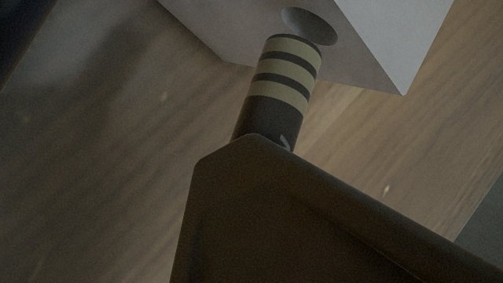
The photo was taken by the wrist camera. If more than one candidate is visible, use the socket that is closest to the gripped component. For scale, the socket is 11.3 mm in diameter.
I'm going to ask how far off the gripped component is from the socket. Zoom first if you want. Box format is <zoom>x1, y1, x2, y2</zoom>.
<zoom>190, 0, 400, 210</zoom>
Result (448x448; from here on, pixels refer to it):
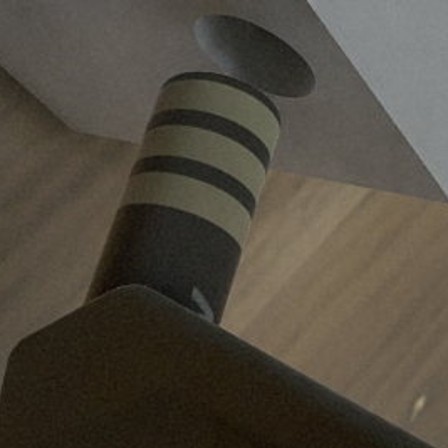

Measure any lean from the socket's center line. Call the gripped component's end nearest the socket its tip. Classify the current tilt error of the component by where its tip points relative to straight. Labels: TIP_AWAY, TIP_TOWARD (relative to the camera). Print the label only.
TIP_AWAY

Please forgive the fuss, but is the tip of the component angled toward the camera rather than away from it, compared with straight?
No

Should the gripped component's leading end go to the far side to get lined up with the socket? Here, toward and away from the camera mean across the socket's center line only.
yes

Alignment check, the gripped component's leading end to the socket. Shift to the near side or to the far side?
far side

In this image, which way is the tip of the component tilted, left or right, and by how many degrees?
Left, 10 degrees

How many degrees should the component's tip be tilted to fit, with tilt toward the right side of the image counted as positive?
10°
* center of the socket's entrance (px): (253, 57)
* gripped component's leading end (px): (224, 95)
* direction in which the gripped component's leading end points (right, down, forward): [0.31, -0.90, 0.30]
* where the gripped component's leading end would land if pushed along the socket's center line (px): (253, 44)
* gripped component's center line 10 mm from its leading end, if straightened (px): (165, 200)
